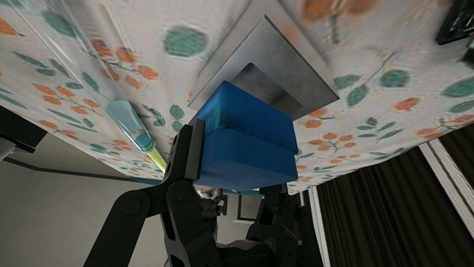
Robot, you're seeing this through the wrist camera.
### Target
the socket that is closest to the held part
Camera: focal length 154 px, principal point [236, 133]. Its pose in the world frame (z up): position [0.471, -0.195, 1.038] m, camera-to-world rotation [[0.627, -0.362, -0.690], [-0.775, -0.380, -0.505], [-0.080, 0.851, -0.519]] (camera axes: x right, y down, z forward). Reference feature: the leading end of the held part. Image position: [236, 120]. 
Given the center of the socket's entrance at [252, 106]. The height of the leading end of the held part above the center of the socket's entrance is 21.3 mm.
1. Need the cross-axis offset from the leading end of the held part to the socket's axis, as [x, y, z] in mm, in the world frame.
[3.7, -13.5, 0.0]

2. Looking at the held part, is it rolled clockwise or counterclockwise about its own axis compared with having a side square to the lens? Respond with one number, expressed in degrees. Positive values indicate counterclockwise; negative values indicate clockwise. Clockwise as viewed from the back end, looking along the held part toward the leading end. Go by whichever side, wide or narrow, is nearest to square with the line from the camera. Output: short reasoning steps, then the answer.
Across its leading end, its midline runs from [201, 106] to [264, 132]
Square to the camera, that would run from [198, 120] to [275, 121]
So it's rolled about 35° clockwise
Final answer: -35

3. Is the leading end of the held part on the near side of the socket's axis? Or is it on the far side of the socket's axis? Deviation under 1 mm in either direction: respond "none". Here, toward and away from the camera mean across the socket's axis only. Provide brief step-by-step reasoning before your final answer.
Leading end at [236, 120], socket at [252, 106]
Gap along the axis ≈ 21.3 mm
Pushed straight in, it lands at [238, 101]
Its miss has a component of 4.2 px to the near side
Scale that way ≈ 0.74 px/mm
Offset = 4.2 / 0.74 = 5.7 mm
Final answer: Near side

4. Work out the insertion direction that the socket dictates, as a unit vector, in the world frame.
[0.00, 0.00, -1.00]

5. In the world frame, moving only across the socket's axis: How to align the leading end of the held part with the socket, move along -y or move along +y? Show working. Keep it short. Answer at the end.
Move right ≈ 12.9 mm, along [0.63, -0.78, 0.00]
Move to the far side ≈ 5.6 mm, along [-0.78, -0.63, 0.00]
y: 12.9 × -0.78 + 5.6 × -0.63 = -13.6 mm
Final answer: -y

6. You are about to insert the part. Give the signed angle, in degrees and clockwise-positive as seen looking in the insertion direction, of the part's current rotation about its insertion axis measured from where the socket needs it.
-3°

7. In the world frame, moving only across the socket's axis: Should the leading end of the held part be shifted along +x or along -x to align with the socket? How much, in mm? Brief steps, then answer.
Move right ≈ 12.9 mm, along [0.63, -0.78, 0.00]
Move to the far side ≈ 5.6 mm, along [-0.78, -0.63, 0.00]
x: 12.9 × 0.63 + 5.6 × -0.78 = 3.8 mm
Final answer: +x, 3.8 mm

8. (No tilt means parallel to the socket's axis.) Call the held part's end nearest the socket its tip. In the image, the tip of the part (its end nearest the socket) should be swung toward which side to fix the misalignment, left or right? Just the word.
right

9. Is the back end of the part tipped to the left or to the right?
right

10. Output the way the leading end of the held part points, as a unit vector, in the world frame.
[-0.02, 0.07, -1.00]

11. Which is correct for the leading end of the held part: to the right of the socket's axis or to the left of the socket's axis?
Left

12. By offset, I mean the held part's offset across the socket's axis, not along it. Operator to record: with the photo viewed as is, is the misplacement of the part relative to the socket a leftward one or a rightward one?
Leftward

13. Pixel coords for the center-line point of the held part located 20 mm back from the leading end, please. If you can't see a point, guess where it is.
[236, 142]

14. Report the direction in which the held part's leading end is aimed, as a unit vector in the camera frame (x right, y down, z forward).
[0.01, -0.87, 0.49]

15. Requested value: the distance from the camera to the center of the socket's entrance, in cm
14.7 cm
